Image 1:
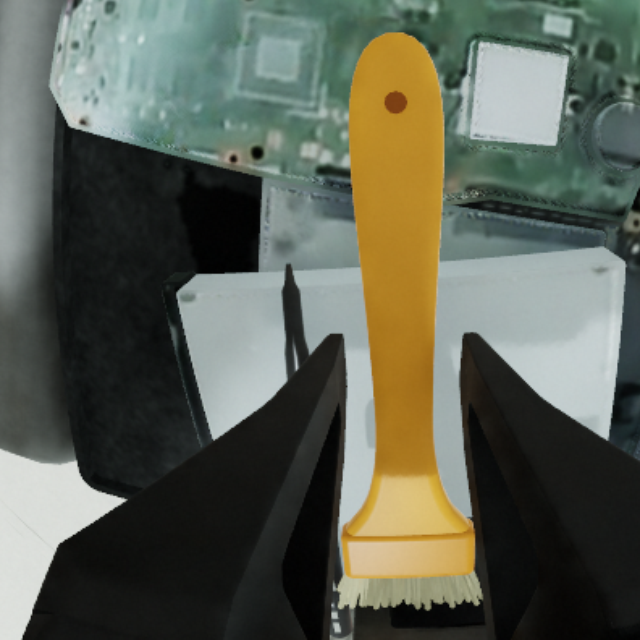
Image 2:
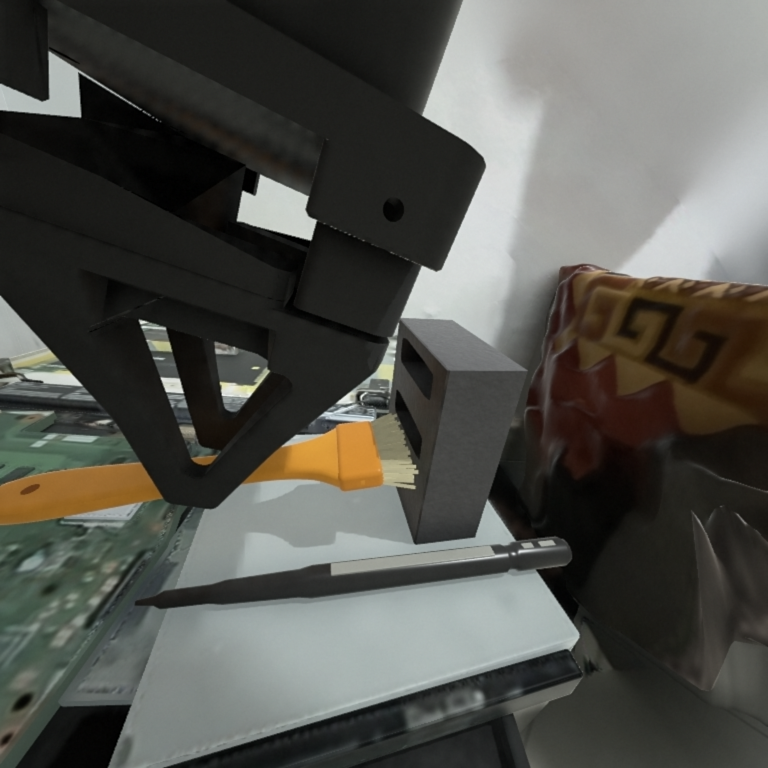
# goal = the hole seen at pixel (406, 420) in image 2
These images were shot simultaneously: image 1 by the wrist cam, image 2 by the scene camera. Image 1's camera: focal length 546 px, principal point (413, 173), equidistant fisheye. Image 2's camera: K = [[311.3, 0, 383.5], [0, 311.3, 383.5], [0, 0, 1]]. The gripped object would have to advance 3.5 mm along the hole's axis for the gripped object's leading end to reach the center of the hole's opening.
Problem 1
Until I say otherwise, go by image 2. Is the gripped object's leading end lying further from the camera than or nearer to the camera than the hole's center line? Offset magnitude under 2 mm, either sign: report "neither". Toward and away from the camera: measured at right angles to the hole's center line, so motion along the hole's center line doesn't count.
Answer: nearer
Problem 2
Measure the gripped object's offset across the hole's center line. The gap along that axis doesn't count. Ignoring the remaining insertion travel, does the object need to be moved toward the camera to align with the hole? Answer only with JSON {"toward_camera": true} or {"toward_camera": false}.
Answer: {"toward_camera": false}
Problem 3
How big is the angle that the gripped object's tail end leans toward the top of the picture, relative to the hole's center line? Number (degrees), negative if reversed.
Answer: -5
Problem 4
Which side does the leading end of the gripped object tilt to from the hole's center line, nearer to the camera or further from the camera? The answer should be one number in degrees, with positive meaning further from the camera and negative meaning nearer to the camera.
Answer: -6
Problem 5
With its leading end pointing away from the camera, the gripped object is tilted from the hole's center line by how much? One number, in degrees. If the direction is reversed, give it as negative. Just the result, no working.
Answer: -6
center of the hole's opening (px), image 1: (466, 610)
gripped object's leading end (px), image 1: (410, 601)
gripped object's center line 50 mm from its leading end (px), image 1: (405, 443)
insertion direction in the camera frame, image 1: [0.05, 0.99, 0.12]
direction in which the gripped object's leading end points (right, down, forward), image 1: [0.02, 1.00, 0.00]
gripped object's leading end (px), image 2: (406, 445)
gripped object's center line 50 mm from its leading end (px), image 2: (269, 463)
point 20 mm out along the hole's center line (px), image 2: (358, 422)
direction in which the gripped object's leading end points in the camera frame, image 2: [0.99, -0.10, 0.13]
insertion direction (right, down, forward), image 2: [0.98, -0.01, 0.22]
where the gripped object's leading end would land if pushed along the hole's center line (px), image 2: (415, 445)
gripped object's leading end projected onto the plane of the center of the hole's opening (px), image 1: (411, 608)
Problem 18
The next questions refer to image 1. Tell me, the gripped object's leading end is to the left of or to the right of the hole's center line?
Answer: left
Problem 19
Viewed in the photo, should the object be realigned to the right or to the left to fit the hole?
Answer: Right
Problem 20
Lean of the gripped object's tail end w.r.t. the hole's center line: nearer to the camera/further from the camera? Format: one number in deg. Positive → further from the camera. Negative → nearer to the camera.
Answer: 7
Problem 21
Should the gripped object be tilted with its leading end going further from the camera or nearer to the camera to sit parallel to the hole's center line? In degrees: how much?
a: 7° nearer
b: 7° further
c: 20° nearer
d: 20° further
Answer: b
